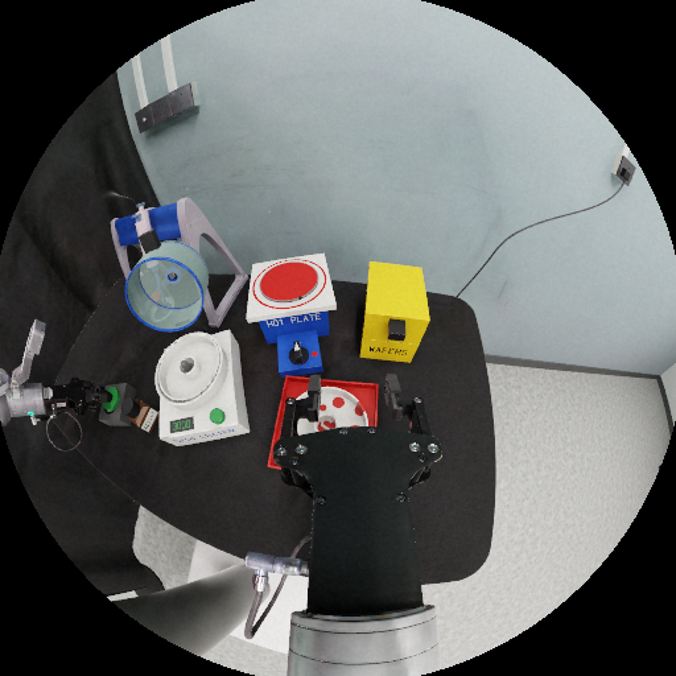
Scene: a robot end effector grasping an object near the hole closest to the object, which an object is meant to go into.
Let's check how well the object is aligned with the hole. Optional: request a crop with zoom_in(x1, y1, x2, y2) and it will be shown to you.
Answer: zoom_in(50, 310, 190, 450)
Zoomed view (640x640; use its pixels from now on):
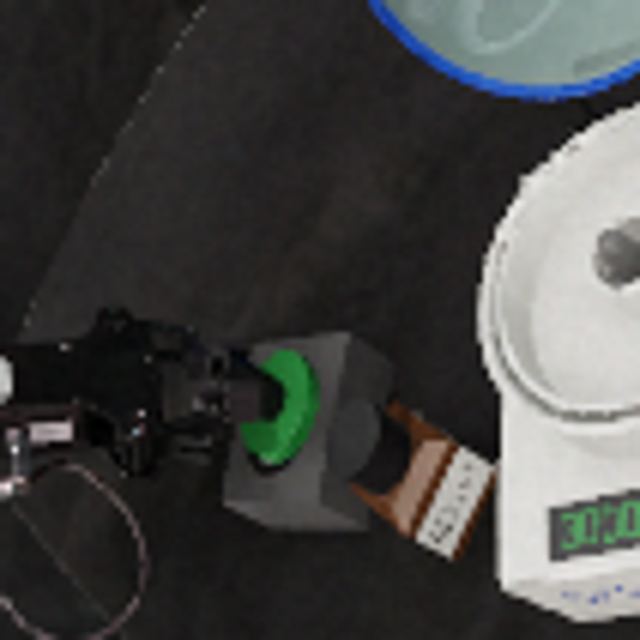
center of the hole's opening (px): x=278, y=419
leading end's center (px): x=284, y=409
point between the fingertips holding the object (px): x=251, y=380
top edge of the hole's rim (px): x=300, y=368
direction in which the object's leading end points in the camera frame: [0.01, 0.56, 0.83]
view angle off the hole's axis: 55°
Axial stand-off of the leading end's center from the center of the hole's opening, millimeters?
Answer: Unclear from this far: about 0 to 31 mm. A closer look would help.
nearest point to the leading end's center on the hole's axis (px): x=272, y=416
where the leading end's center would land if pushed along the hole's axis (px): x=290, y=413
